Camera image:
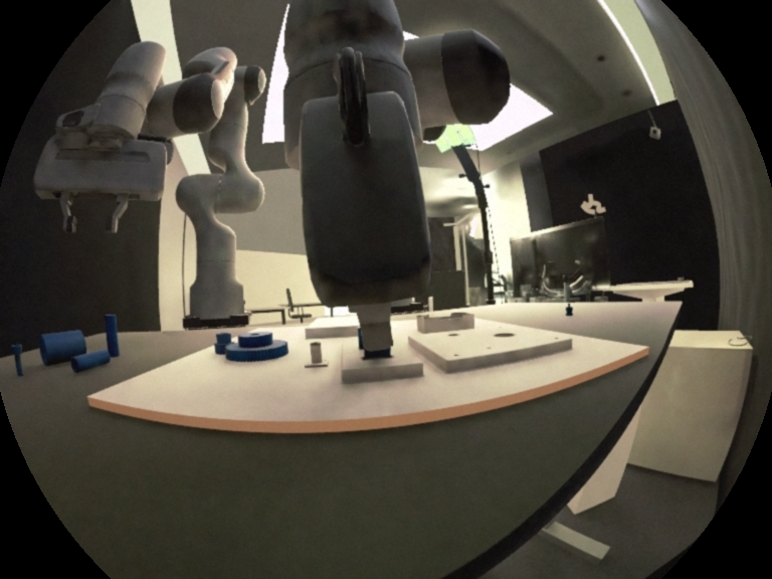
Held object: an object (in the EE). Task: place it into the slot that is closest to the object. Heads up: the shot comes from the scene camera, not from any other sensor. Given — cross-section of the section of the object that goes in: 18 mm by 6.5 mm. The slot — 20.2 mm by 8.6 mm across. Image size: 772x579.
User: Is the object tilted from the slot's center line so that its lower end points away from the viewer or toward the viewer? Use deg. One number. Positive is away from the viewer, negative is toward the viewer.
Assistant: 11

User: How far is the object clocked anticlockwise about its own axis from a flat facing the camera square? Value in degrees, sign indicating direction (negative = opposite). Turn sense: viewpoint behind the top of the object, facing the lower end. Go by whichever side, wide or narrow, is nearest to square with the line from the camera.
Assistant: 4

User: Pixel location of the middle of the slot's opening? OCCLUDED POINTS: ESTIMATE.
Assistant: (377, 357)

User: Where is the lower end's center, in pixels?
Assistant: (377, 355)

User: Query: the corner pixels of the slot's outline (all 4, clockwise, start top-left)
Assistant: (362, 357), (390, 354), (392, 357), (362, 360)

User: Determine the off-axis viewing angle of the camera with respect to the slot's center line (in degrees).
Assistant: 77

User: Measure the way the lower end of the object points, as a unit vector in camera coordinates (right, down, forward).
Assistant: [-0.03, 0.98, 0.17]

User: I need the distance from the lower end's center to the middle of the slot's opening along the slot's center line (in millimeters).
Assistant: 1.2

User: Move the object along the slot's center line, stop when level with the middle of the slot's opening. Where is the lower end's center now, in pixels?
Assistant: (377, 357)
